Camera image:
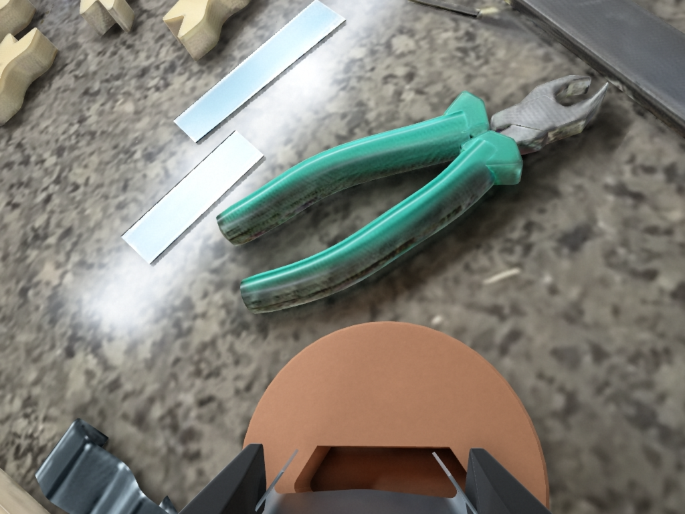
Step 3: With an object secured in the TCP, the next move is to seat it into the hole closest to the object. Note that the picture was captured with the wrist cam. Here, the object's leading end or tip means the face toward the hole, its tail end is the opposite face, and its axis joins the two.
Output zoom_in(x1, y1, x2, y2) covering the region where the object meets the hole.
zoom_in(220, 184, 550, 514)
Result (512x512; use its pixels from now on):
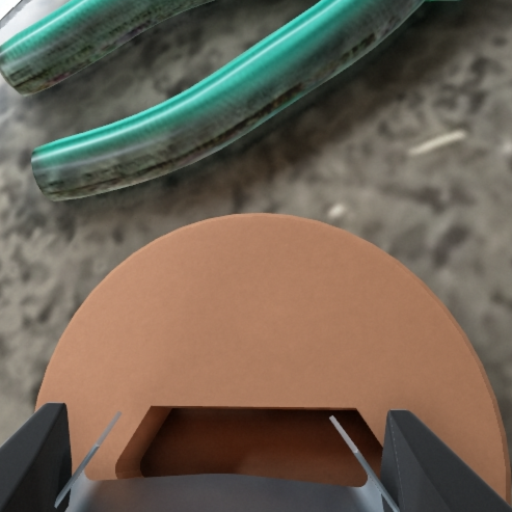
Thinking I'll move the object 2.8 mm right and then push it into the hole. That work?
Not yet. Swing the object's tail end 11 degrees left and 12 degrees up in the image, pivoting on its leading end. Then make that move, and slide it straight in.
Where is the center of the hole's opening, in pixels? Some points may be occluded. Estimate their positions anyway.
(250, 447)
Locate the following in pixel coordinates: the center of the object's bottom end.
(224, 450)
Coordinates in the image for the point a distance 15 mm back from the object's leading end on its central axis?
(225, 476)
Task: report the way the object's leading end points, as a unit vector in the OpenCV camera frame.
[0.04, 0.20, 0.98]
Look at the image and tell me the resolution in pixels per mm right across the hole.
5.8
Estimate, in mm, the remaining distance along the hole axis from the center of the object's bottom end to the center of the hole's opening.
Can't tell exactly from nearly end-on: roughly 0 to 14 mm. A side view would help.
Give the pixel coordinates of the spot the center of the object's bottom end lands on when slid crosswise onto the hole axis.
(242, 448)
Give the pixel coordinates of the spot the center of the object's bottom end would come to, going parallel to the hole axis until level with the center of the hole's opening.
(234, 449)
